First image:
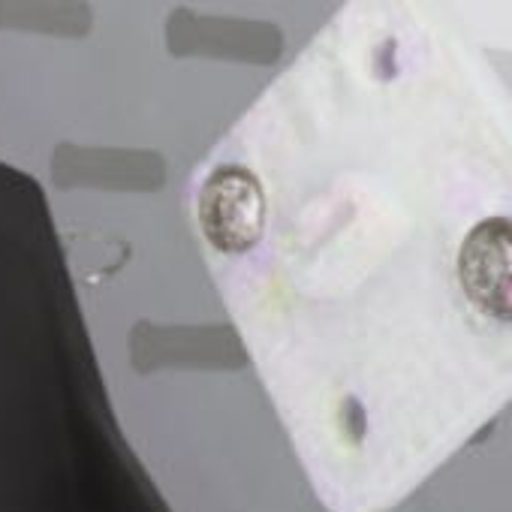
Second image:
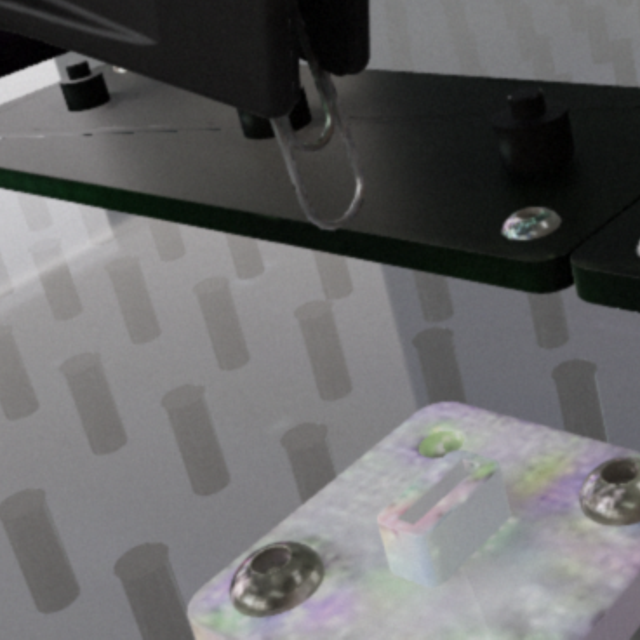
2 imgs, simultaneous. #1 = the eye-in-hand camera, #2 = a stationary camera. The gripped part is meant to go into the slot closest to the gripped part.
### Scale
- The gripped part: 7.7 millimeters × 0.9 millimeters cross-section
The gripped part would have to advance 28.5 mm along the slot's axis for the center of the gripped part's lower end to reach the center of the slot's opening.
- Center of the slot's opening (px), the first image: (321, 233)
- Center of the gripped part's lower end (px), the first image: (124, 262)
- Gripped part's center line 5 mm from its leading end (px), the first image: (85, 260)
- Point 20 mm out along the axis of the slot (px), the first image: (176, 226)
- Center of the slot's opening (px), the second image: (439, 490)
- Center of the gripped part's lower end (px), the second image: (346, 225)
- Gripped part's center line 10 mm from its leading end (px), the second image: (311, 127)
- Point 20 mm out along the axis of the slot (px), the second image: (395, 313)
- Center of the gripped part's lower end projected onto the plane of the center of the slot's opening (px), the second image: (411, 479)
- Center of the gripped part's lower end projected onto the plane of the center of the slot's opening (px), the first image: (338, 269)

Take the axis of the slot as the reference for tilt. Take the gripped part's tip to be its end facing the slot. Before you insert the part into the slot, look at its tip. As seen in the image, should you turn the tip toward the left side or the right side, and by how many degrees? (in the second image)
The left side, 4.6 degrees

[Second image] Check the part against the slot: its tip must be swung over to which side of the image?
Left

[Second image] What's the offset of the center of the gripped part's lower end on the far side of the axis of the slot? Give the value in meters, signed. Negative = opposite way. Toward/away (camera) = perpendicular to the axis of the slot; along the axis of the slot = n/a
0.003

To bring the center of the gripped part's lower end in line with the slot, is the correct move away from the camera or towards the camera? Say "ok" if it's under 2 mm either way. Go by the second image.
Towards

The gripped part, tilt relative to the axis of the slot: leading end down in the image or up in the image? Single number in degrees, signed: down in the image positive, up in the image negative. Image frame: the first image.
0.3
